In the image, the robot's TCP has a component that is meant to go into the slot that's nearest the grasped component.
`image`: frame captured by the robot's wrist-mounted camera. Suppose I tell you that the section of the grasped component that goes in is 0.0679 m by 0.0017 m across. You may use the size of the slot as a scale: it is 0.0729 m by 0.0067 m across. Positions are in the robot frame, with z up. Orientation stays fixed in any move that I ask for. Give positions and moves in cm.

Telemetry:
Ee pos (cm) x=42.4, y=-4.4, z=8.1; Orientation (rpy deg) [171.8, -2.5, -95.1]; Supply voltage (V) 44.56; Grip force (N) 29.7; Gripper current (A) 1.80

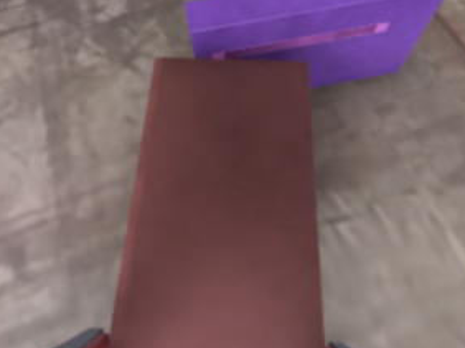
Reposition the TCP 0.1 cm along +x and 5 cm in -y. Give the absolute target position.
x=42.5, y=-9.4, z=8.1
